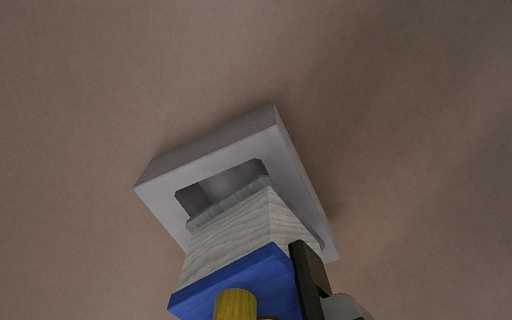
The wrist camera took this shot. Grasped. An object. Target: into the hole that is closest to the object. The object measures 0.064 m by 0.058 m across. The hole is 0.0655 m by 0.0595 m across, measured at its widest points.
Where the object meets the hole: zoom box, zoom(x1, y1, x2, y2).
zoom(90, 30, 380, 320)
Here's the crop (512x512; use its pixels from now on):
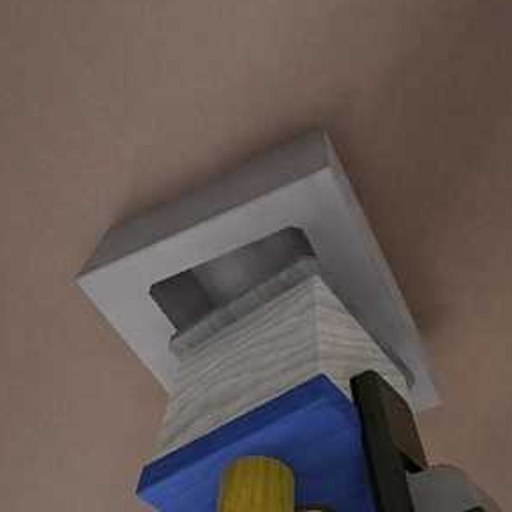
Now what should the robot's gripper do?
Twist the object 11° clockwise, as seen from its rear end. Shift the object 11.3 mm left. Then push it straight in.
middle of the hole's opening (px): x=263, y=325
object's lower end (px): x=294, y=358
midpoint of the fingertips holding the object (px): x=286, y=423
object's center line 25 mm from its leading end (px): x=293, y=419
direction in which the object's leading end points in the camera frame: [0.01, -0.48, 0.87]
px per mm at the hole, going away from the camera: 2.2
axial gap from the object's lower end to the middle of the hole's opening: 16.2 mm
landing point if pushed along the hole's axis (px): x=294, y=327
